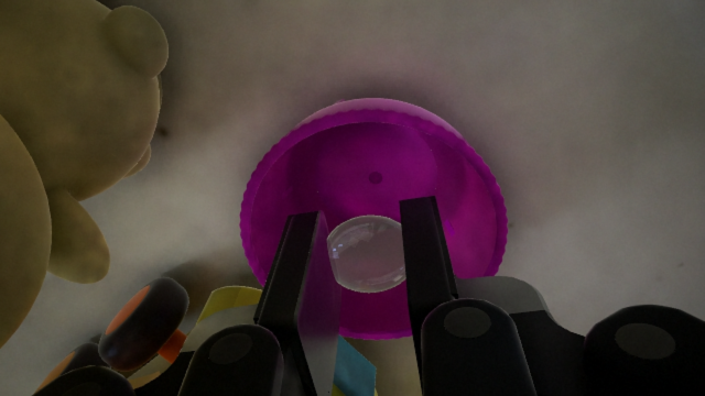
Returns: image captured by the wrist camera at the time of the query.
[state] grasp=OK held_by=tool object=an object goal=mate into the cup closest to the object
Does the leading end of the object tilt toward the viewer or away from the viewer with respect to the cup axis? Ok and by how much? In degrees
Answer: toward, 6°
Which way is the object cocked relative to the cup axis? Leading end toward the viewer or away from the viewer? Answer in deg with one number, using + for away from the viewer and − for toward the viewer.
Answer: -6
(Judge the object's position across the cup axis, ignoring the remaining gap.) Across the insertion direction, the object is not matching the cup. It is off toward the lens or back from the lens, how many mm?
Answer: Toward the lens, 0.8 mm.
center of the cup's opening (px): [371, 239]
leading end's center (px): [370, 247]
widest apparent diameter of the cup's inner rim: 248 px
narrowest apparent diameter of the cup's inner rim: 210 px
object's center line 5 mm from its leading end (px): [370, 262]
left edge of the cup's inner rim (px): [249, 232]
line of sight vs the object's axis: 39°
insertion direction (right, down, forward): [0.06, -0.46, 0.89]
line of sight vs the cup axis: 32°
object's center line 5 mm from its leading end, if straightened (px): [369, 260]
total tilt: 7°
